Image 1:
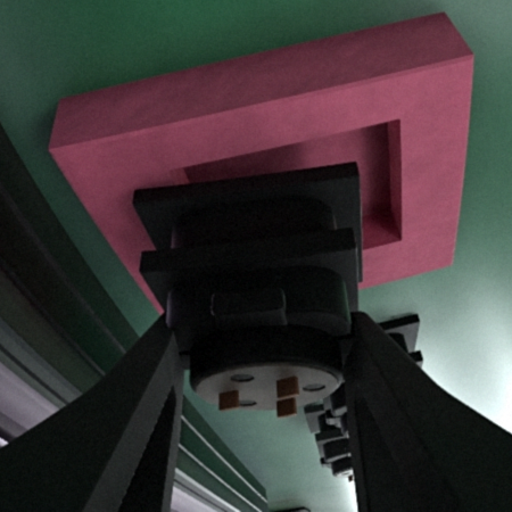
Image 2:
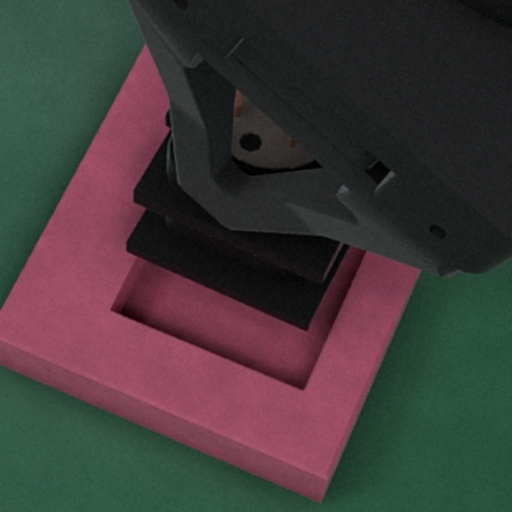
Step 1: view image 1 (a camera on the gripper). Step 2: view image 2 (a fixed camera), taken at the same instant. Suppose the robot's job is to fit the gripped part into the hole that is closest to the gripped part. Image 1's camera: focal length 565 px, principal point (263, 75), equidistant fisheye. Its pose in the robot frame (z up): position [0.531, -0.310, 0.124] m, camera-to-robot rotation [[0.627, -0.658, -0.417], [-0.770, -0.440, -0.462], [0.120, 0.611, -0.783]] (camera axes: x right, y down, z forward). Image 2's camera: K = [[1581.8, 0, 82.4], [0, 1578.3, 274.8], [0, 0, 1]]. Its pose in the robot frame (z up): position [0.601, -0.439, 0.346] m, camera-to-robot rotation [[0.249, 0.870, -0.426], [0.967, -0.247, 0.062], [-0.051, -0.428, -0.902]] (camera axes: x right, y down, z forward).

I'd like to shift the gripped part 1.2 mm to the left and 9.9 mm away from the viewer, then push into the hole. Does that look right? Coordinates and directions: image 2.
Not yet. That move goes the wrong way. Swing the gripped part's back end 4 deg toward the viewer, pivoting on its leading end. Turn it 2 deg anticlockwise, as seen from its back end. Move the gripped part 1.2 mm to the left and 9.9 mm toward the viewer. Then slide it straight in.
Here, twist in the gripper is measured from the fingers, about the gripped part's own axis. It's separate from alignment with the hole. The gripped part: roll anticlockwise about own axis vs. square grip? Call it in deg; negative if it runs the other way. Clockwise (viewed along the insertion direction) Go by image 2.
9
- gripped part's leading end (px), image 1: (259, 235)
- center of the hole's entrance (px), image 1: (300, 211)
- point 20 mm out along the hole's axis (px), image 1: (316, 289)
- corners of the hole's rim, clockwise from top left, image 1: (168, 170), (400, 118), (402, 240), (221, 280)
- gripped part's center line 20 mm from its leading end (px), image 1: (263, 317)
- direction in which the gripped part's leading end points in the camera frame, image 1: [-0.05, -0.63, 0.78]
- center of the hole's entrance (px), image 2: (249, 257)
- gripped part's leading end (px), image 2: (260, 210)
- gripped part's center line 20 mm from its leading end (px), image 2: (268, 157)
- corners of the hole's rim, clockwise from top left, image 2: (199, 134), (386, 205), (303, 391), (109, 310)
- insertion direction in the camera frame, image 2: [0.05, 0.43, 0.90]
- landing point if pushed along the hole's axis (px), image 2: (259, 216)
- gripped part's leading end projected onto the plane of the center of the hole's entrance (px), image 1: (257, 226)
